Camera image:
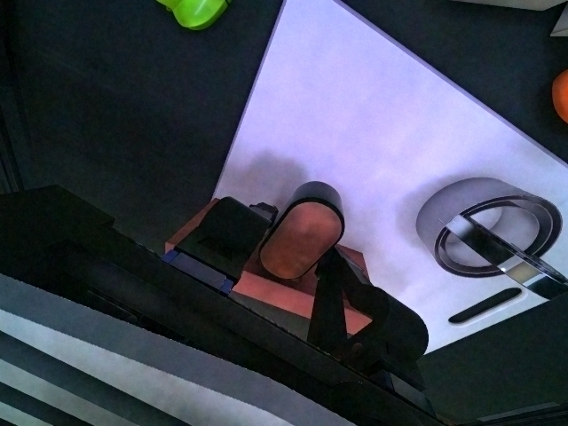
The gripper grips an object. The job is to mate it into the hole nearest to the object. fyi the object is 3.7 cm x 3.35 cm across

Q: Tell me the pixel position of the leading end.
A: (276, 259)

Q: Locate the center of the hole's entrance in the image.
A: (281, 259)

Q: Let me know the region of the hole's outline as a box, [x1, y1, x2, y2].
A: [254, 238, 304, 283]

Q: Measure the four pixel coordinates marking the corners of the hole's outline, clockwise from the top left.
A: (265, 238), (304, 253), (301, 283), (254, 266)

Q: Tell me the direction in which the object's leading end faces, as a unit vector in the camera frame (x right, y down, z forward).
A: [-0.51, 0.71, 0.48]

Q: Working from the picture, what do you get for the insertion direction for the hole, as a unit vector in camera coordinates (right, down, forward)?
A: [-0.32, 0.80, 0.52]

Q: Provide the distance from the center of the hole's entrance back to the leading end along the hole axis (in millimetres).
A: 7 mm

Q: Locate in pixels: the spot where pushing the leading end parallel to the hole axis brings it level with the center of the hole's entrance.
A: (274, 265)

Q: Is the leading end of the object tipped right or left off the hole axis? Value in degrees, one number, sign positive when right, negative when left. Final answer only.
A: -12

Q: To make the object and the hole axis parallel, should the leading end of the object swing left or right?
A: right

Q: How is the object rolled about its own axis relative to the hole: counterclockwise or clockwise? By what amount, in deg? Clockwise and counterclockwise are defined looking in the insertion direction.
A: clockwise, 3°

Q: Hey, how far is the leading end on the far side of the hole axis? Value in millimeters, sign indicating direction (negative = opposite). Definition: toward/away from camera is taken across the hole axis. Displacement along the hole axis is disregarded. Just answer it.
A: -11

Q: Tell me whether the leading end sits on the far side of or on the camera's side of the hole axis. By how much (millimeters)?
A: camera's side, 11 mm

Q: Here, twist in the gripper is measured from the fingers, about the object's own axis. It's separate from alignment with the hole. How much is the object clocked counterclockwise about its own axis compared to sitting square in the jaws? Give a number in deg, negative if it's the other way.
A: -1
